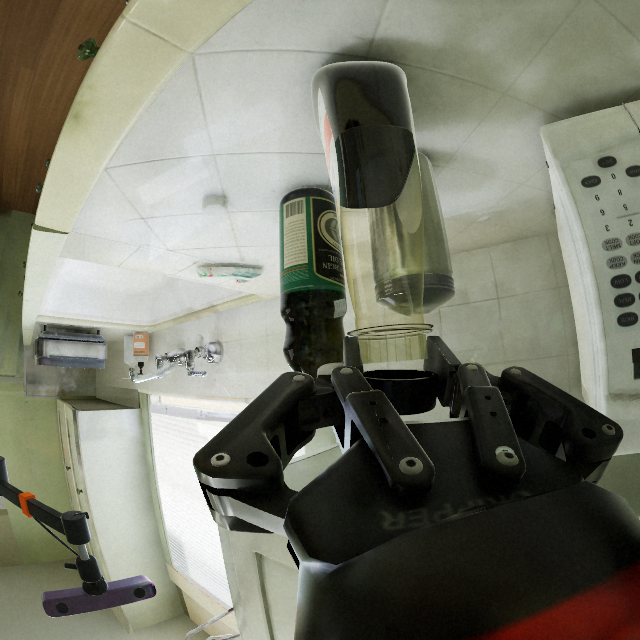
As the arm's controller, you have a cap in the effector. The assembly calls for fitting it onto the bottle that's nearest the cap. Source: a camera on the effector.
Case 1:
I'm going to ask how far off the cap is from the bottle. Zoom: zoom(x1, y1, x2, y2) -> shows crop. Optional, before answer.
zoom(330, 300, 480, 450)
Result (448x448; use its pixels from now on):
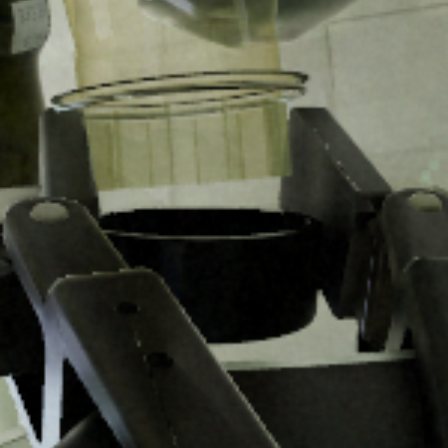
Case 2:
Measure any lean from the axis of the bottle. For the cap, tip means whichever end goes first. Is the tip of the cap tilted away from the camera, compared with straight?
No
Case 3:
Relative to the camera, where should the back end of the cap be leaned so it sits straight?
Toward the camera
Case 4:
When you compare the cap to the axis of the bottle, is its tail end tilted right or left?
left
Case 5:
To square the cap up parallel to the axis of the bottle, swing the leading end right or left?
left
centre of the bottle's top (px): (187,185)
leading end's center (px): (199,220)
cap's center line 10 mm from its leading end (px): (197,280)
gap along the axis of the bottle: 5.9 mm
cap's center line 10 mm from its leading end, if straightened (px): (203,281)
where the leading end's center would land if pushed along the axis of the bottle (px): (196,183)
